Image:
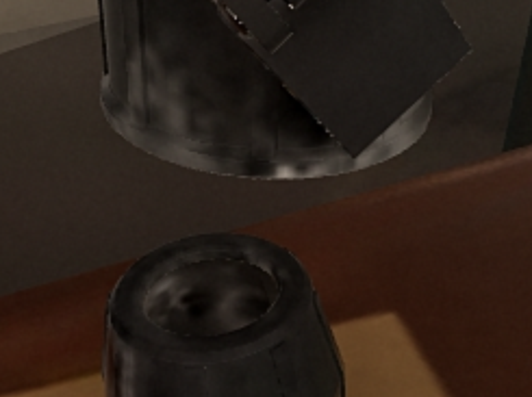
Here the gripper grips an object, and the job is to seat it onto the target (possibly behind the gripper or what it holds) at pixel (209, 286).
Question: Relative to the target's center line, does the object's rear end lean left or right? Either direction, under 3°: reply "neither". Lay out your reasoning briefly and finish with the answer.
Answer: Lower end at [267, 98]
10 mm back along its center line: [269, 29]
If it were straight, that would be at [261, 30]
The difference has a component of 7.9 px right
At about 7.34 px/mm, that's 7.9 / 7.34 = 1.1 mm
Its rear end leans asin(1.1 / 10) = 6° that way, so its lower end points left
Final answer: right
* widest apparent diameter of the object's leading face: 328 px
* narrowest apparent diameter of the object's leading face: 142 px
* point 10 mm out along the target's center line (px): [202, 238]
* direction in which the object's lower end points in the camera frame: [-0.05, 0.77, 0.63]
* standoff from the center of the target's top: 32.7 mm
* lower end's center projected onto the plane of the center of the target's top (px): [281, 277]
